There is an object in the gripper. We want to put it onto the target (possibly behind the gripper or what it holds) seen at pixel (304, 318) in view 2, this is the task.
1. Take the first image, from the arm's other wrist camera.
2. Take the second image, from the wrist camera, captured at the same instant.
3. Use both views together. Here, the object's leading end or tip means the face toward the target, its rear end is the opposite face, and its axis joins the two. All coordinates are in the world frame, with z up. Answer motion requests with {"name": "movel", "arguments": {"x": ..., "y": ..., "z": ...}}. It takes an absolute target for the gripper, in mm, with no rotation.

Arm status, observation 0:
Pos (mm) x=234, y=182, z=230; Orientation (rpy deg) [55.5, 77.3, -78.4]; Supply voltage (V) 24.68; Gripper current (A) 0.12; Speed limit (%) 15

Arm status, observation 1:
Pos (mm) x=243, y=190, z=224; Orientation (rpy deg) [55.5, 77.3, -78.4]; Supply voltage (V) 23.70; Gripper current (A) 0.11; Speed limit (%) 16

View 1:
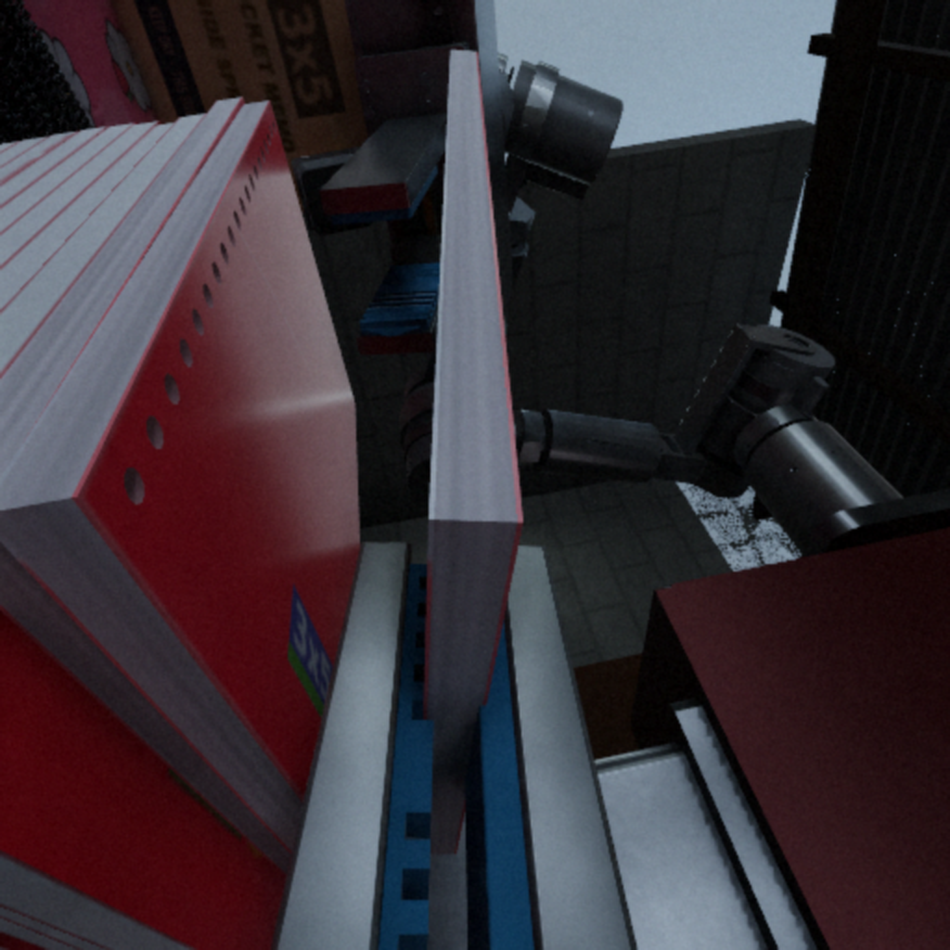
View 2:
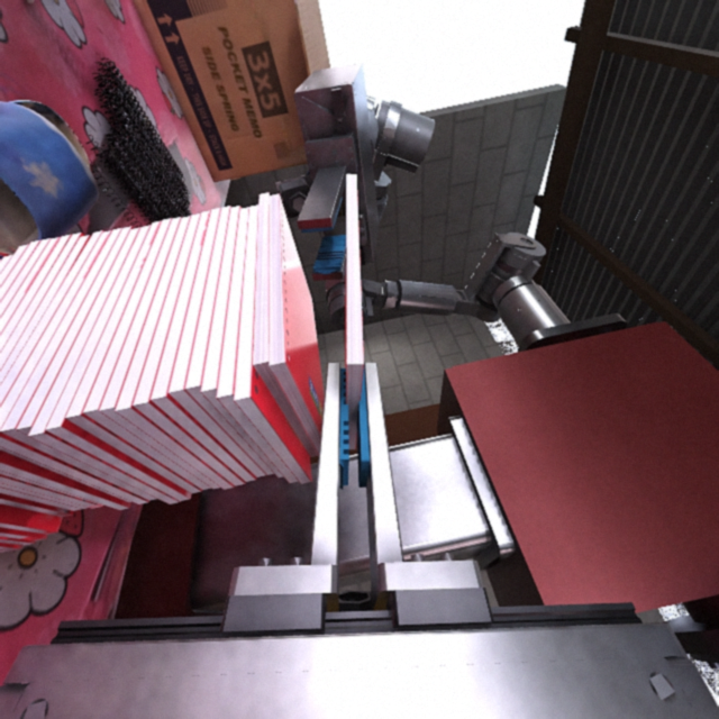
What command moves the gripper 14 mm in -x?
{"name": "movel", "arguments": {"x": 229, "y": 190, "z": 224}}
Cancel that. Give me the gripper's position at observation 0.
x=234, y=182, z=230
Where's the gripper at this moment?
x=243, y=190, z=224
